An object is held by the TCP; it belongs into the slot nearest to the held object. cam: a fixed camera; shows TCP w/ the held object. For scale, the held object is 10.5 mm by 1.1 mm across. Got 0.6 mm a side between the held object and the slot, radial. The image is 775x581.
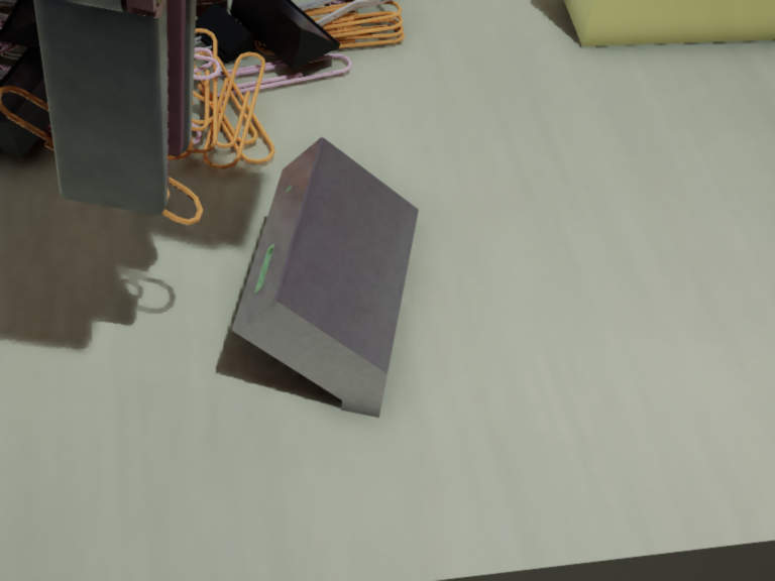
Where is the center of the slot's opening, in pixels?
[264, 267]
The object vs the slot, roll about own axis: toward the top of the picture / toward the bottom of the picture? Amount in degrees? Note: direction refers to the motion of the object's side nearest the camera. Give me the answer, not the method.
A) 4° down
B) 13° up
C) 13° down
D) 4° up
D
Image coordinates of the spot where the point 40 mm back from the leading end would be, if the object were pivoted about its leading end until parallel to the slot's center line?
[35, 104]
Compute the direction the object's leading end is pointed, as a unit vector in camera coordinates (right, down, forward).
[0.79, 0.48, 0.37]
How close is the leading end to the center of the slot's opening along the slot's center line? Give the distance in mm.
18.3 mm
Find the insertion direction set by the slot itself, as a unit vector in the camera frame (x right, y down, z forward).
[0.74, 0.52, 0.42]
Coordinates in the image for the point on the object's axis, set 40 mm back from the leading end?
[28, 113]
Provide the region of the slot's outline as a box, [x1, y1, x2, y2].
[255, 246, 273, 289]
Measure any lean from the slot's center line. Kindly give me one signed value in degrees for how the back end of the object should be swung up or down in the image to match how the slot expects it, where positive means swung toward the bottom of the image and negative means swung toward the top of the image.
-3°
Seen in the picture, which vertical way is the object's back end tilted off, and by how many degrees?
Down, 3°
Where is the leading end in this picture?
[201, 216]
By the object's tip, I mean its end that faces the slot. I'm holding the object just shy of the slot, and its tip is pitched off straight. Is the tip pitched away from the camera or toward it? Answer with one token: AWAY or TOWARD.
TOWARD
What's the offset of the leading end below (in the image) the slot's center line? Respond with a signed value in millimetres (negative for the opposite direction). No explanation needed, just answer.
-1.5
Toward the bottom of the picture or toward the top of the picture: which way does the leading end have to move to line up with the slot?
down
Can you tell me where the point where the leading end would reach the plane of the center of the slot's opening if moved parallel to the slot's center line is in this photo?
[269, 262]
